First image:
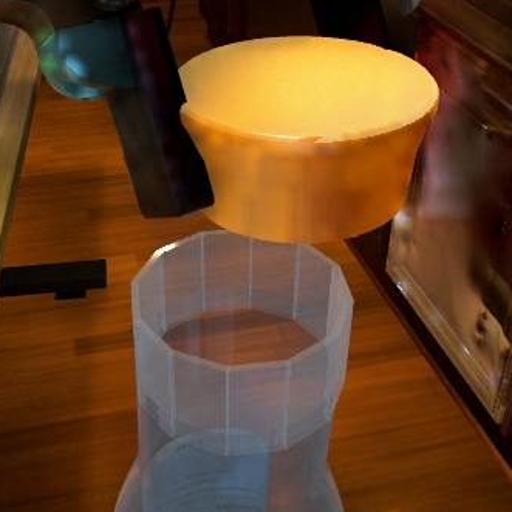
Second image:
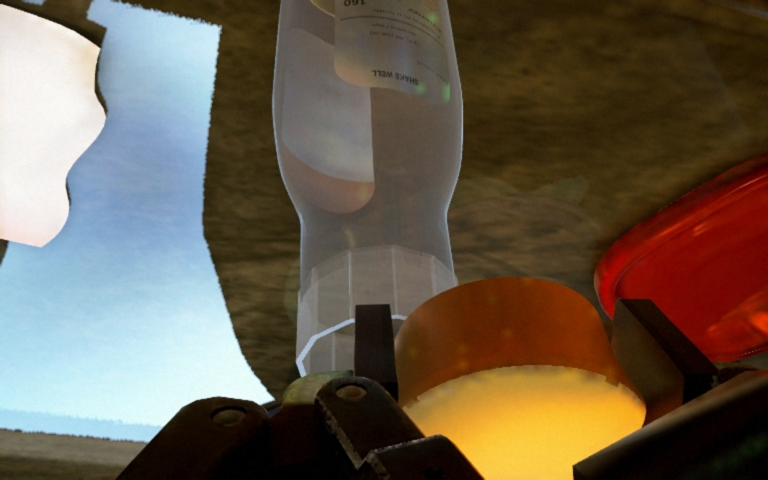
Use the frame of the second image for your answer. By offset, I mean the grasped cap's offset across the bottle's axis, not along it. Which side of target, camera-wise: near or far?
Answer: Near.
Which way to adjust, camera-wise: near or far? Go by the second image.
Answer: Far.
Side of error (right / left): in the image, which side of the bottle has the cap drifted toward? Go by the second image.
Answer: Right
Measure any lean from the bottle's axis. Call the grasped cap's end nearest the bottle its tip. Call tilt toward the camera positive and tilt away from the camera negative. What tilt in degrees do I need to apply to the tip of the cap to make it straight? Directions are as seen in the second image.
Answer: +3°
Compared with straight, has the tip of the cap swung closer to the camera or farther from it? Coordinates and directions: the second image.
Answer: farther
